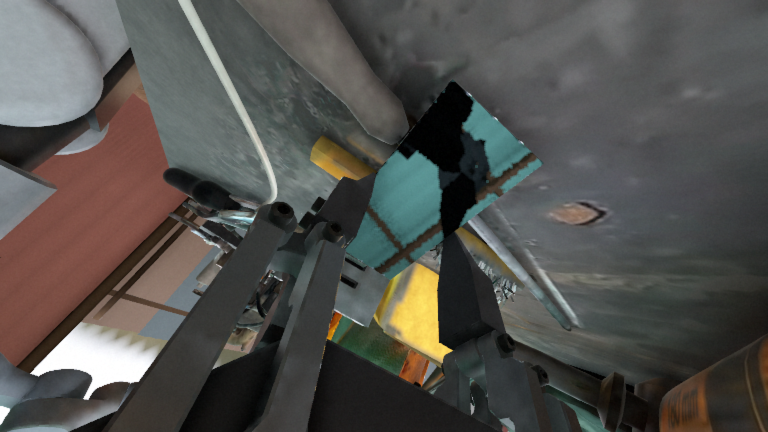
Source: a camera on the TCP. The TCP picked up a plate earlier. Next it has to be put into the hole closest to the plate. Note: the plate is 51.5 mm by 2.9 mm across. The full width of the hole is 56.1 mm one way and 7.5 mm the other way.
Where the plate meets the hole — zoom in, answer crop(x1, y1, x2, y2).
crop(170, 60, 540, 430)
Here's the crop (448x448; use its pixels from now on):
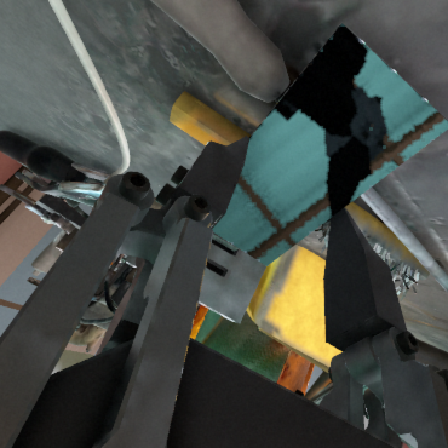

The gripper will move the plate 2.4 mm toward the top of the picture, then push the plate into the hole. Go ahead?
Not yet. Tilt the plate's tail end 18° to the left and 22° toward the bottom of the picture, pivoting on its leading end. Then make that move, and push it straight in.

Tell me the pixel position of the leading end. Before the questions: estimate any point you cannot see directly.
(229, 240)

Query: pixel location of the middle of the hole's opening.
(198, 257)

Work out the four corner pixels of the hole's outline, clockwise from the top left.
(172, 237), (228, 269), (224, 277), (167, 245)

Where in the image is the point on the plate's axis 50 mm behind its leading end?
(287, 184)

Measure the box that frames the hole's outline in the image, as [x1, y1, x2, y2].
[167, 237, 228, 277]

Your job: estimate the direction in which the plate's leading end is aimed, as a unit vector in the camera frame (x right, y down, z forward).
[-0.57, 0.59, 0.57]

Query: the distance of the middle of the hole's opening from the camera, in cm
27.1 cm

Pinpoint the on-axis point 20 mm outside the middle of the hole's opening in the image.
(201, 254)

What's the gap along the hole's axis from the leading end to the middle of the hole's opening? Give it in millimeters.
Can't tell exactly from nearly end-on: probably 106 to 134 mm. A look from the side would settle it.

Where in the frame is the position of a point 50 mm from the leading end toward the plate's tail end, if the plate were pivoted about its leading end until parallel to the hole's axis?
(258, 219)

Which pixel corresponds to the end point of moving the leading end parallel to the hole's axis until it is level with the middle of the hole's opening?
(200, 260)
